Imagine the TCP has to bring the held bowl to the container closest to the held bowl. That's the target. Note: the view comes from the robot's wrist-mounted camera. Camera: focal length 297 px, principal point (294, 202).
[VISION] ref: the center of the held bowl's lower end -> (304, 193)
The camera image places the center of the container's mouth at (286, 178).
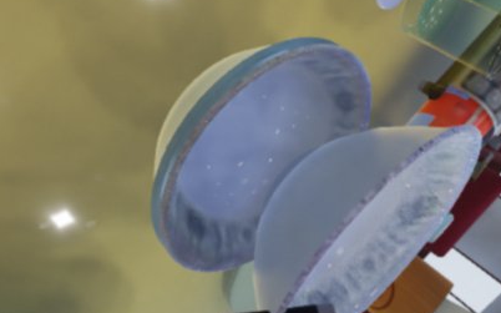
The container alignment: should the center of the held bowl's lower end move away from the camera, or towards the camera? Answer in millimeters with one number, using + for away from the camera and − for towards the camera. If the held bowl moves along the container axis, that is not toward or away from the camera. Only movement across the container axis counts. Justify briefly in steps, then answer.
Leading end at (304, 193), container at (286, 178)
Gap along the axis ≈ 5.9 mm
Pushed straight in, it lands at (295, 185)
Its miss has a component of 11.1 px away from the camera
Scale that way ≈ 0.99 px/mm
Offset = 11.1 / 0.99 = 11.2 mm
Answer: -11.2

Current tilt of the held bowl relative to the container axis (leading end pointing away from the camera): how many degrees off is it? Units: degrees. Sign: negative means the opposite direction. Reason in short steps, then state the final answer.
If it were straight, the held bowl would be seen about 65° from end-on
It's seen about 59° from end-on
Its tail end leans 65 - 59 = 6° towards the camera, so its leading end points away from the camera
Answer: 6
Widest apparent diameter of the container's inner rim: 261 px
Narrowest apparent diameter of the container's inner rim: 135 px
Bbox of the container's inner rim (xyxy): [168, 53, 368, 268]
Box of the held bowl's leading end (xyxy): [261, 146, 340, 233]
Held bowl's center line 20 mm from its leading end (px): (333, 218)
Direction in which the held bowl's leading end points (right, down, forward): [-0.63, -0.58, 0.51]
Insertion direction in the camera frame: [-0.68, -0.61, 0.42]
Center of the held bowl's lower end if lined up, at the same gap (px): (295, 186)
